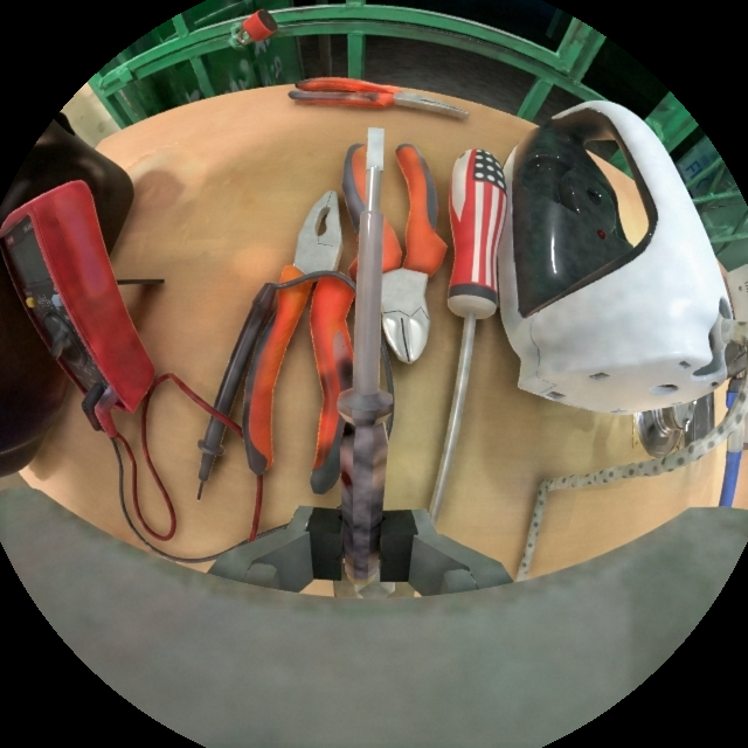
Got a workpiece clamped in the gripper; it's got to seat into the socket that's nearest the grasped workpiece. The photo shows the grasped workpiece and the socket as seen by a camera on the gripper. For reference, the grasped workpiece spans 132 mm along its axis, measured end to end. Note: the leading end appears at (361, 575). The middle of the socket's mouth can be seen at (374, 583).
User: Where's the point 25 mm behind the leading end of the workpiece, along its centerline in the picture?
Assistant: (361, 537)

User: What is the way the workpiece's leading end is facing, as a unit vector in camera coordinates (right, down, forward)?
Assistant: [-0.04, 0.95, 0.32]

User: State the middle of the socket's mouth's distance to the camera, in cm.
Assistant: 12.4 cm

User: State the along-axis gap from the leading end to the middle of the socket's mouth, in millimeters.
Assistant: 11

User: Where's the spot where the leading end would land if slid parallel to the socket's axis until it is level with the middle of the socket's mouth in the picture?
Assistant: (361, 588)

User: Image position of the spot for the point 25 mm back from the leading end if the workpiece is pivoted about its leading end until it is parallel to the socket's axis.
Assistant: (361, 535)

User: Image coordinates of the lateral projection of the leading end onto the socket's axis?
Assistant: (375, 570)

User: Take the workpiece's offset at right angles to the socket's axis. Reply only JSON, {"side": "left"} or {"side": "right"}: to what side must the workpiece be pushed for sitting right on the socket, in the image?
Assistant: {"side": "right"}

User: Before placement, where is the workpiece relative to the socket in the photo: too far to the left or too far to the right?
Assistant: It's too far to the left.

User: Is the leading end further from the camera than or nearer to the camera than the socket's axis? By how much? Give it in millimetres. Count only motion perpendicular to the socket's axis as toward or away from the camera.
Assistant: 3 mm nearer

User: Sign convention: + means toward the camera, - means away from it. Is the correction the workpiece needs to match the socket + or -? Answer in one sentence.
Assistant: The correction is -.

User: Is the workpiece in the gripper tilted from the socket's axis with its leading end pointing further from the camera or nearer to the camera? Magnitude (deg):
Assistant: 1° further

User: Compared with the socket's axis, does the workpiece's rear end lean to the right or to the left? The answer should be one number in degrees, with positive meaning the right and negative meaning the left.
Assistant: 1
